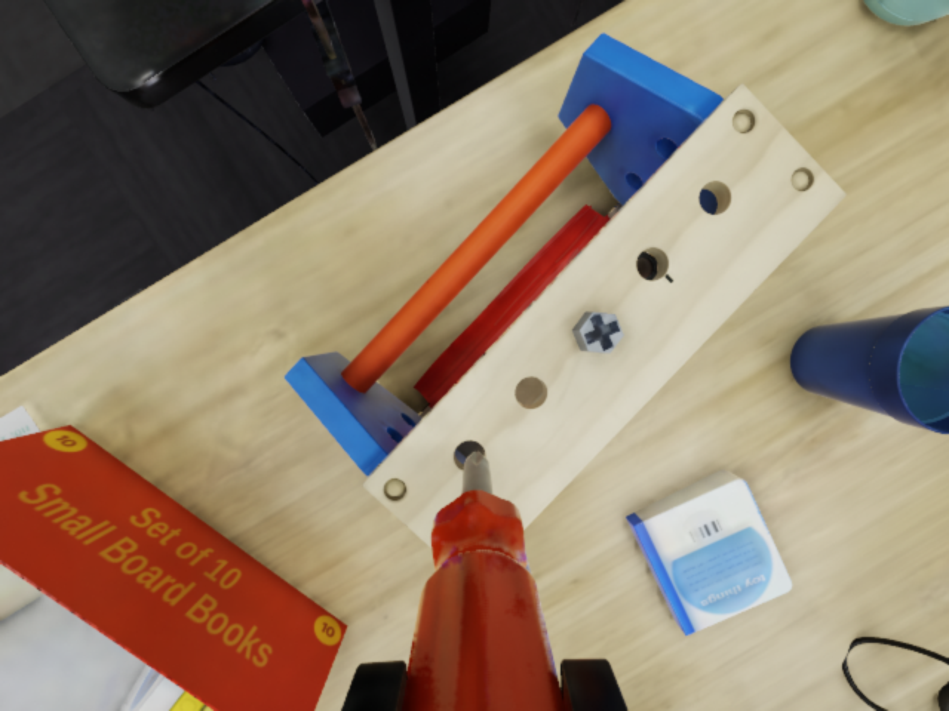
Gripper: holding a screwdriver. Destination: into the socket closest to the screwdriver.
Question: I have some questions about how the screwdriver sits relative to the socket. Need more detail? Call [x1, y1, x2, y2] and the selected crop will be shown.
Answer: [420, 380, 570, 530]
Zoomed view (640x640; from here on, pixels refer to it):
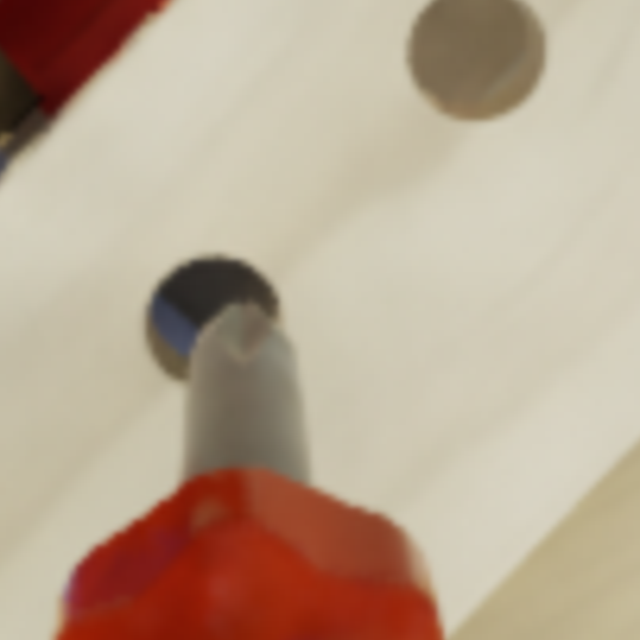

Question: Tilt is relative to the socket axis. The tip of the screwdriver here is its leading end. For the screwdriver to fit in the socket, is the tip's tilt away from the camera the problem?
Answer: No

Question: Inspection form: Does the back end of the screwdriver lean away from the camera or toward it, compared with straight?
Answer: The back end leans 3.7° away from the camera.

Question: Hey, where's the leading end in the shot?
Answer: (242, 322)

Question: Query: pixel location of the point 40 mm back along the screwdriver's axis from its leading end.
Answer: (248, 542)

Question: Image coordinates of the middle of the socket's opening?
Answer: (214, 324)

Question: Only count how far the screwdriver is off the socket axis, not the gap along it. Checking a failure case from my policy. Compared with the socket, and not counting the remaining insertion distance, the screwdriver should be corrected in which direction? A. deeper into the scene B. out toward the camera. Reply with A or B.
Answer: A

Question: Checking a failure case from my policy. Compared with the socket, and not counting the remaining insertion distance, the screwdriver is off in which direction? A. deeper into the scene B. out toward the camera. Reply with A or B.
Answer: B

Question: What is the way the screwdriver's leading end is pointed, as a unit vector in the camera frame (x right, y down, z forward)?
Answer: [-0.01, -0.13, 0.99]

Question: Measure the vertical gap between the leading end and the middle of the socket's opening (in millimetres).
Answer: 17.6 mm

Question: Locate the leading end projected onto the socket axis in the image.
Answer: (217, 384)

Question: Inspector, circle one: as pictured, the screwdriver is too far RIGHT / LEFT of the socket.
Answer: Right

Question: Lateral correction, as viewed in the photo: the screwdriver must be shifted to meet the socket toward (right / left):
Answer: Left

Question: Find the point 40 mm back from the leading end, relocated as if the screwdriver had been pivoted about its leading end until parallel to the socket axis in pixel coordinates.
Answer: (261, 506)

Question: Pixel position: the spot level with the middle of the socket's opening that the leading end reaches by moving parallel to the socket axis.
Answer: (236, 267)
